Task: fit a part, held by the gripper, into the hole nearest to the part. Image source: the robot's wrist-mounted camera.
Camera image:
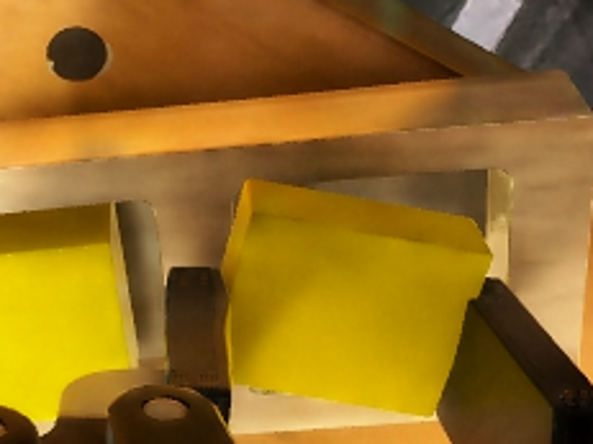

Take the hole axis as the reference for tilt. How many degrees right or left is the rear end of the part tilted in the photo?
2° right.

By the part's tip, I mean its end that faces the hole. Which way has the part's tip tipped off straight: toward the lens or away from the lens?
Away from the lens, by 5°.

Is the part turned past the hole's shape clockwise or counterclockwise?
clockwise

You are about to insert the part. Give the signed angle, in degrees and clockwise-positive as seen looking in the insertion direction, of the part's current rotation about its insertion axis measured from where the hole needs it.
+17°

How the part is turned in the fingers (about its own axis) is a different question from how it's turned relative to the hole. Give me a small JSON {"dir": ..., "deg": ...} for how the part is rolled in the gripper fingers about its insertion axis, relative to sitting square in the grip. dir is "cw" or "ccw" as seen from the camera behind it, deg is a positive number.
{"dir": "cw", "deg": 9}

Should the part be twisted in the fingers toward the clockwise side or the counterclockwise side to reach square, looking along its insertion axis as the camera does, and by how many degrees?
the counterclockwise side, 9 degrees

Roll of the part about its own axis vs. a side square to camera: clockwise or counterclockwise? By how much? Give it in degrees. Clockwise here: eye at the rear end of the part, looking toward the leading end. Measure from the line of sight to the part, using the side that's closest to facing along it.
29° clockwise

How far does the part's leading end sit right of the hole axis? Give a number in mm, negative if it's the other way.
-5

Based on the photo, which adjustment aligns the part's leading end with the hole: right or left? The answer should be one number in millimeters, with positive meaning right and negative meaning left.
5

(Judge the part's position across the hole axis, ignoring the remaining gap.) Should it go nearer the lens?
No

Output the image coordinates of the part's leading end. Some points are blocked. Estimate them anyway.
[333, 278]

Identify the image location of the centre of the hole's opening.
[372, 287]

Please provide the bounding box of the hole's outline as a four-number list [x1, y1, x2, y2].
[230, 164, 511, 396]

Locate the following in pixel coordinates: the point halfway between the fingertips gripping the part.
[327, 326]

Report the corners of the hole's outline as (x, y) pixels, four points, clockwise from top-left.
[230, 189], [511, 164], [503, 378], [248, 396]

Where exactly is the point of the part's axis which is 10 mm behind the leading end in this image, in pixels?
[345, 317]

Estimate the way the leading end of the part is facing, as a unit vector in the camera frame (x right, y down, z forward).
[0.03, -0.36, 0.93]

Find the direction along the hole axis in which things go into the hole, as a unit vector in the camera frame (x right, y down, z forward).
[0.04, -0.45, 0.89]

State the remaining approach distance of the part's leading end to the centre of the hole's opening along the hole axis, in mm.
10 mm

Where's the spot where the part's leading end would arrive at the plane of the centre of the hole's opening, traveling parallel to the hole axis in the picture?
[324, 240]

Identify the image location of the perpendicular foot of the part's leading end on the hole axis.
[383, 327]

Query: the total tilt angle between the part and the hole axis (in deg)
5
